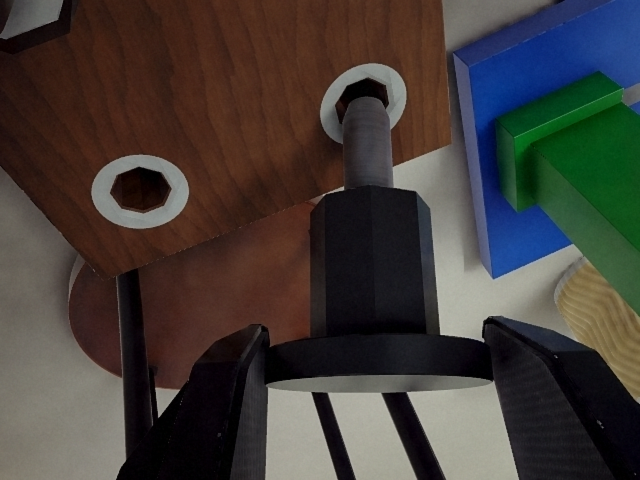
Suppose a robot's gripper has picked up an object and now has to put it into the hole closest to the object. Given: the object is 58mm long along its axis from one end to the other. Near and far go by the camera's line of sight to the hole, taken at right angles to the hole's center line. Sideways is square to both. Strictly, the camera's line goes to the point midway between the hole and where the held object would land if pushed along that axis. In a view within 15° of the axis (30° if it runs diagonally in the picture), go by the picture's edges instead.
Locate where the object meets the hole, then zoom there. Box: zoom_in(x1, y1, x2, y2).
zoom_in(290, 10, 580, 300)
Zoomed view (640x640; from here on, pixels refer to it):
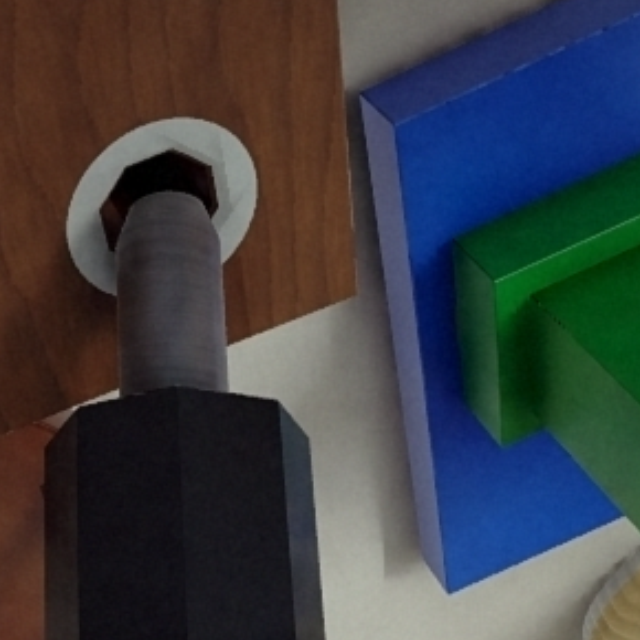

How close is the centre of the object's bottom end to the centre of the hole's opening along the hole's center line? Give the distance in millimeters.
2.4 mm

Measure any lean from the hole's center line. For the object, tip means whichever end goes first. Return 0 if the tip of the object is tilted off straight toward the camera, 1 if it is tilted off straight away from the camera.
0

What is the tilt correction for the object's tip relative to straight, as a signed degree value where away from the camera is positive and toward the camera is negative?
+15°

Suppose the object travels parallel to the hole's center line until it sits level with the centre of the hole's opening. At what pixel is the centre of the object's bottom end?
(158, 198)

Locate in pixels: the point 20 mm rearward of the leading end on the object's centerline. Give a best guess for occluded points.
(174, 399)

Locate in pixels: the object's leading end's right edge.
(207, 200)

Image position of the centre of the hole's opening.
(163, 213)

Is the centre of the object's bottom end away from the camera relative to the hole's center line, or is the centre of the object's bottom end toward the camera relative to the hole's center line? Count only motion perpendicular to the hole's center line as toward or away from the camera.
toward

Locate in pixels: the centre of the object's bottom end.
(166, 210)

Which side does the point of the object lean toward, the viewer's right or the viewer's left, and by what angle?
The viewer's right, 27°

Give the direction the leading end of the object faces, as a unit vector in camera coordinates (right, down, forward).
[-0.01, -0.94, 0.33]
